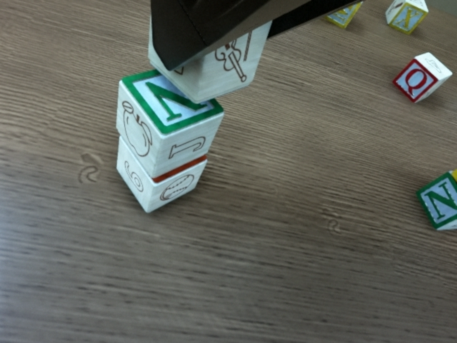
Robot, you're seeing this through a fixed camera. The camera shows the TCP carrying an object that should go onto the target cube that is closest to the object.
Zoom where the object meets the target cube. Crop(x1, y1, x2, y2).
crop(90, 0, 310, 220)
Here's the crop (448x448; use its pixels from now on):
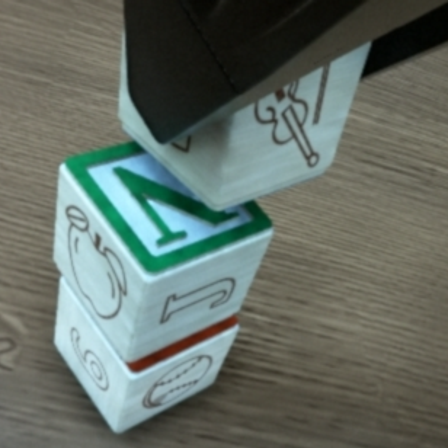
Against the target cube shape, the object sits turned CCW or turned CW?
CCW
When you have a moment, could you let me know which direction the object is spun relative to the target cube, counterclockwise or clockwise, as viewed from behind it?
Counterclockwise
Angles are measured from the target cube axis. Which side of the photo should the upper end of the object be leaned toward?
The right.
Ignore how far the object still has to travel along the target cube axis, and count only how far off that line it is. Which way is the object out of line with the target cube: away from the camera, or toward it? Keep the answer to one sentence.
It is out of line away from the camera.
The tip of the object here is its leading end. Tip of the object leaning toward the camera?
Yes
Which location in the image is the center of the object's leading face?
[225, 149]
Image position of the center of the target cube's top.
[172, 193]
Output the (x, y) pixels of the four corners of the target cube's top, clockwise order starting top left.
[60, 158], [191, 125], [276, 225], [149, 275]
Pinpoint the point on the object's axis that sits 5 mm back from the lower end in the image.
[230, 126]
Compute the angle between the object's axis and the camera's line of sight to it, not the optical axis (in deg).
58°
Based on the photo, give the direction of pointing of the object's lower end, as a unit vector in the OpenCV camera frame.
[-0.23, 0.65, 0.73]
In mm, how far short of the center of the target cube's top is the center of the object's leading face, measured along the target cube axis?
4.5 mm
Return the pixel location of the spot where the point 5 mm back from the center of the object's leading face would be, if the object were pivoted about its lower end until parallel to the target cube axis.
[232, 128]
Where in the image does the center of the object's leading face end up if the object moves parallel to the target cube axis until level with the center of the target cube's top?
[219, 167]
